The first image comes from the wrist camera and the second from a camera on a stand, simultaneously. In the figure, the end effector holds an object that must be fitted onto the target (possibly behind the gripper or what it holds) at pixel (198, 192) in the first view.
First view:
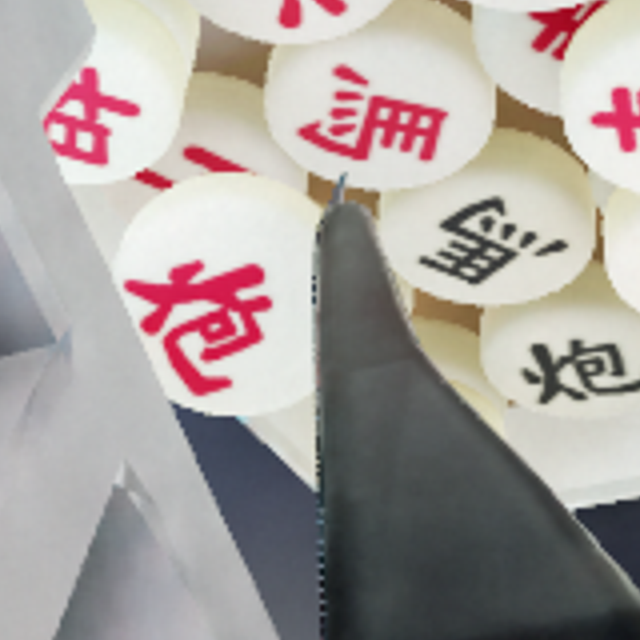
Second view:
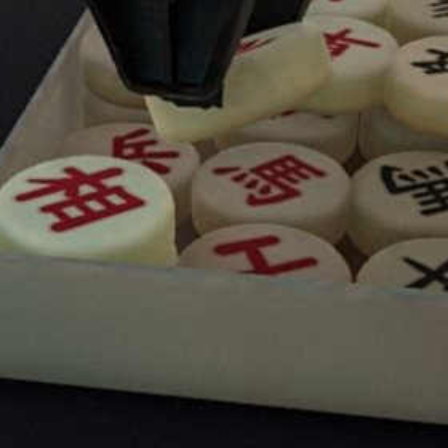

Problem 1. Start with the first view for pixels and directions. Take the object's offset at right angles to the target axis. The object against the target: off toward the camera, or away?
toward the camera

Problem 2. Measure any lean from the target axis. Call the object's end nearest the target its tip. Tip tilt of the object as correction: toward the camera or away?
As correction, the tip should be tilted 27.2° toward the camera.

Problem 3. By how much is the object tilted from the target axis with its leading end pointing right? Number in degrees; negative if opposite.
2.8

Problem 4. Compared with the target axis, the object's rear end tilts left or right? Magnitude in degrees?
left, 2.8 deg
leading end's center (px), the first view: (235, 277)
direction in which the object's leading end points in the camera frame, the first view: [0.17, -0.35, 0.92]
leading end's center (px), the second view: (249, 112)
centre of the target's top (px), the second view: (261, 267)
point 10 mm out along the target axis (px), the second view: (263, 209)
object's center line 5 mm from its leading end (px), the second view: (237, 79)
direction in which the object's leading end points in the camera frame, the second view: [0.35, 0.89, 0.30]
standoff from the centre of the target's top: 1.94 cm
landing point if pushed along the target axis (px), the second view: (246, 226)
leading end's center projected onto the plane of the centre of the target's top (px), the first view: (253, 150)

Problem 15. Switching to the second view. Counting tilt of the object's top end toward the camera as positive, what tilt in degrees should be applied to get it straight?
18.0°

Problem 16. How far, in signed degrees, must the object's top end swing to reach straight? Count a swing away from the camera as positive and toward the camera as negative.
-18.0°
